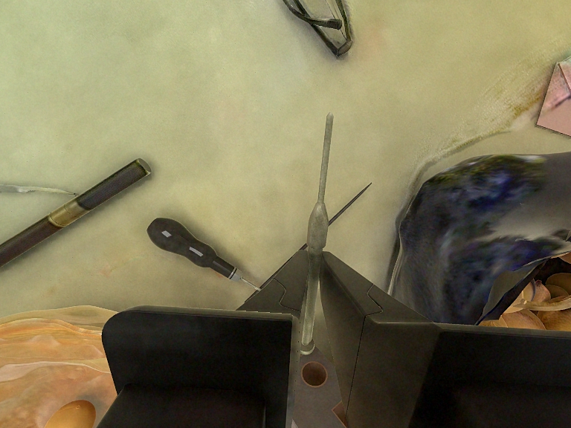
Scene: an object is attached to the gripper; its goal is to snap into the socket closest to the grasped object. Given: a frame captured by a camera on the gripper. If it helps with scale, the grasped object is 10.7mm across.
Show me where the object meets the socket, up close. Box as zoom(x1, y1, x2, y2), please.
zoom(240, 270, 390, 420)
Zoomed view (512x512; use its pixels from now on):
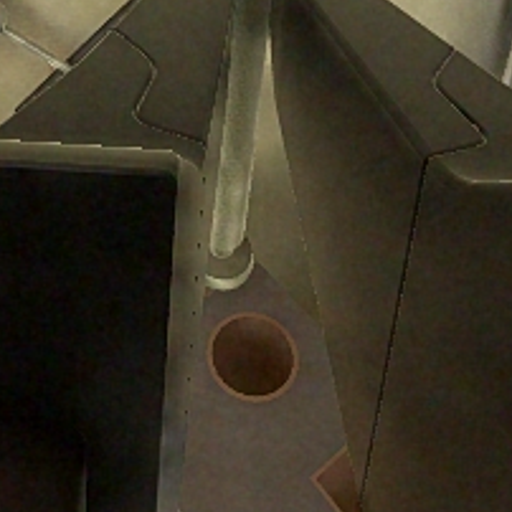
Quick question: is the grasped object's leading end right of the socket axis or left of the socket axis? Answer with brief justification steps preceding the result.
Leading end at [219, 264], socket at [252, 354]
Gap along the axis ≈ 21.7 mm
Pushed straight in, it lands at [220, 359]
Its miss has a component of 31.9 px left
Scale that way ≈ 5.73 px/mm
Offset = 31.9 / 5.73 = 5.6 mm
=> Left
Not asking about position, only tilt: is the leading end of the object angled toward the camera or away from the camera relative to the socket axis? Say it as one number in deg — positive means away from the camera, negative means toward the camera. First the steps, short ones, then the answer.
If it were straight, the object would be seen about 41° from end-on
It's seen about 34° from end-on
Its back end leans 41 - 34 = 7° toward the camera, so its leading end points away from the camera
=> 7
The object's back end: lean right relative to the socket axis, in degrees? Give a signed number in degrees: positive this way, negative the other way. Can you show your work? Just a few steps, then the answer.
Leading end at [219, 264]
50 mm back along its center line: [244, 34]
If it were straight, that would be at [216, 4]
The difference has a component of 28.6 px right
At about 7.07 px/mm, that's 28.6 / 7.07 = 4.0 mm
Its back end leans asin(4.0 / 50) = 5° that way, so its leading end points left
=> 5
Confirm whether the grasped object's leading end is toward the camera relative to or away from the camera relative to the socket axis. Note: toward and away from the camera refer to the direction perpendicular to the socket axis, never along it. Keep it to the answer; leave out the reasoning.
Toward
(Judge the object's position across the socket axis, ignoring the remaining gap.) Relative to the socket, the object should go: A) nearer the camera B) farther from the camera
B
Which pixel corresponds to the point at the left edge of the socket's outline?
[211, 351]
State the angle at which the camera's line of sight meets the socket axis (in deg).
37°
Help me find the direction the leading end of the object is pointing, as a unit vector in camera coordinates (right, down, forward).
[-0.03, 0.90, 0.44]
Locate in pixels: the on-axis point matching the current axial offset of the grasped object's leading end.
[252, 260]
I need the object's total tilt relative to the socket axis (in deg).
9°
